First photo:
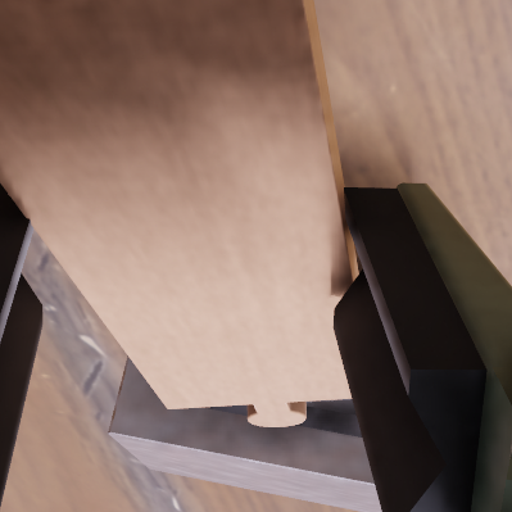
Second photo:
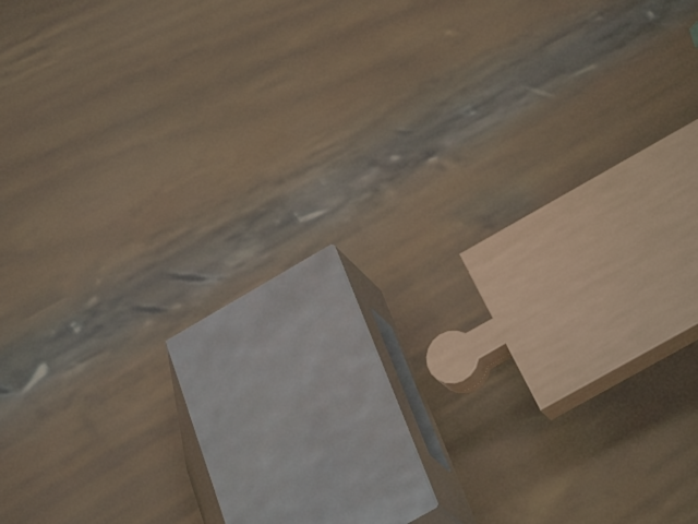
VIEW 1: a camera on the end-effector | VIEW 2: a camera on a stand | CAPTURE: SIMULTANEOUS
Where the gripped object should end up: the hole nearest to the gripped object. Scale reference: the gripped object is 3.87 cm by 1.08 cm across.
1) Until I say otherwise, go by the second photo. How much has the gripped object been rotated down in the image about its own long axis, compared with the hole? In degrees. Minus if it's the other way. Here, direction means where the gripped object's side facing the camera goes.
13

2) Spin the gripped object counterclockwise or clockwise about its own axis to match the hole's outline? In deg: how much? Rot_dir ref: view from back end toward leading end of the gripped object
clockwise, 13 degrees

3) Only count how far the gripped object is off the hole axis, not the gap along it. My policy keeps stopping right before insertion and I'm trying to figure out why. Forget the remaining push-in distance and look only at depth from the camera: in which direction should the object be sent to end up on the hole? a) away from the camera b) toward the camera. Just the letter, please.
a

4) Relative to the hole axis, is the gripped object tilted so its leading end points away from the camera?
no

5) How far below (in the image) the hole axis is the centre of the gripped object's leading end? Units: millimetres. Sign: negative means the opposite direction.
0.2
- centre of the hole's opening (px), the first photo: (276, 392)
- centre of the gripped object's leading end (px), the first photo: (279, 400)
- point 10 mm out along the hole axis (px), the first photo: (271, 380)
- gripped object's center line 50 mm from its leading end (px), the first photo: (243, 315)
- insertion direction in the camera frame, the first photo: [0.13, 0.44, 0.89]
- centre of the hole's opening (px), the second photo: (409, 388)
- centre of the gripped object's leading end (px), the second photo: (435, 375)
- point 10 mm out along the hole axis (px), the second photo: (449, 366)
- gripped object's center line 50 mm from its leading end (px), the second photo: (642, 259)
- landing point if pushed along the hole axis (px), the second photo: (407, 390)
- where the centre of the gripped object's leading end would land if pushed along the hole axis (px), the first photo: (283, 408)

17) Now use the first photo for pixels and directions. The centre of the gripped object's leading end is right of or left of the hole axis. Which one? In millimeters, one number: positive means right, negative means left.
1.3

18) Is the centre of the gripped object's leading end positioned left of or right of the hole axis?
right
